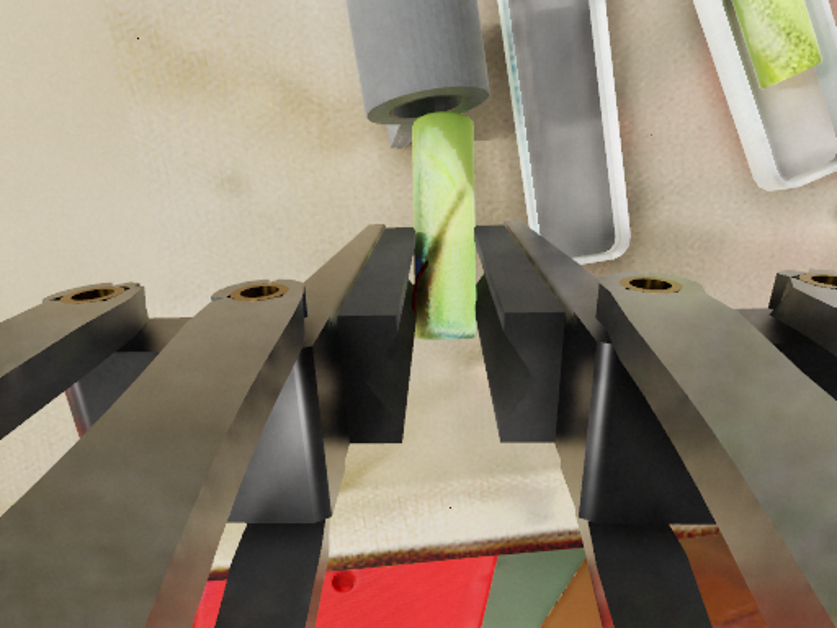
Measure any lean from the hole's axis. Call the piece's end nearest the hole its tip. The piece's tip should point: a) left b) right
a
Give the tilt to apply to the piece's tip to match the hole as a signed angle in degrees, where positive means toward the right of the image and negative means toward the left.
-7.8°
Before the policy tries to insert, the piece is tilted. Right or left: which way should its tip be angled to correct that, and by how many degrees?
Left, 7.8 degrees
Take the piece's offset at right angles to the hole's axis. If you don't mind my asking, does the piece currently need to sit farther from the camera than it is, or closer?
closer
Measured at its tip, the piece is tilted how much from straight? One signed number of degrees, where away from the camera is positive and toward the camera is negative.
+10.9°
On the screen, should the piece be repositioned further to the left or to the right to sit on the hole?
It should be repositioned further to the left.
